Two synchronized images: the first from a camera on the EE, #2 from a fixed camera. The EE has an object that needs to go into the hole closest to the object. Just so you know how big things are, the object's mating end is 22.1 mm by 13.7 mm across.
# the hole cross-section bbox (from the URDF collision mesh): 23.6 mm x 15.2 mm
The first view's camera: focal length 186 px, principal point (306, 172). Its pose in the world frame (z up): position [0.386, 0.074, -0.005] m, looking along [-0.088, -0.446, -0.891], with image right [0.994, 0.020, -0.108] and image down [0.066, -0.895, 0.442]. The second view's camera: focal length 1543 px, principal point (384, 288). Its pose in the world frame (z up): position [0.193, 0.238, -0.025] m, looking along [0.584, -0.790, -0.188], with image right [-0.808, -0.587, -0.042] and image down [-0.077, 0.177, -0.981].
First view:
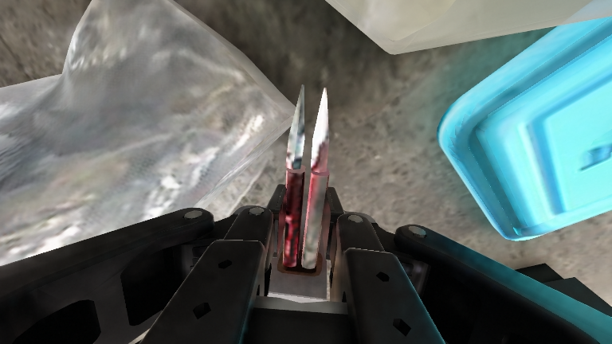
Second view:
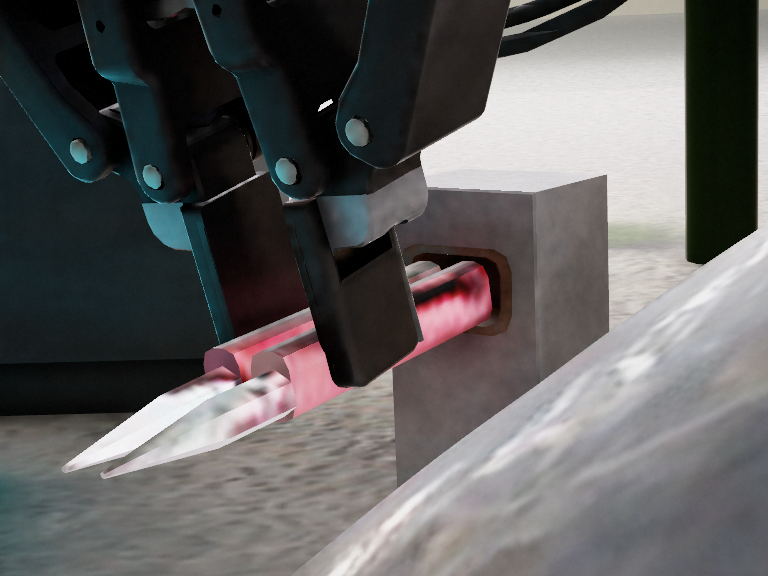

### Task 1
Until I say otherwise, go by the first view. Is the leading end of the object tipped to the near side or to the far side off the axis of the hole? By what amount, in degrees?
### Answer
6° to the near side

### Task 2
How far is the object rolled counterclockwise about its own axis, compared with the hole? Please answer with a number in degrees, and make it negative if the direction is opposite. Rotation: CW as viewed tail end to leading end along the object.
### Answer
+5
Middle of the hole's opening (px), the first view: (300, 261)
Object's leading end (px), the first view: (299, 259)
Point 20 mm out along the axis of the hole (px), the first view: (300, 239)
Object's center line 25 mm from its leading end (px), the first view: (302, 228)
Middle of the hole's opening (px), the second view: (454, 289)
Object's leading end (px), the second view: (450, 291)
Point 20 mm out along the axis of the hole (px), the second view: (400, 306)
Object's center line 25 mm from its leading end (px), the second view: (377, 325)
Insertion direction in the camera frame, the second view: [0.59, -0.18, 0.79]
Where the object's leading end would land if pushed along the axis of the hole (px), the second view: (455, 289)
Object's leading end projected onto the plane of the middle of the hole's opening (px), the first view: (299, 261)
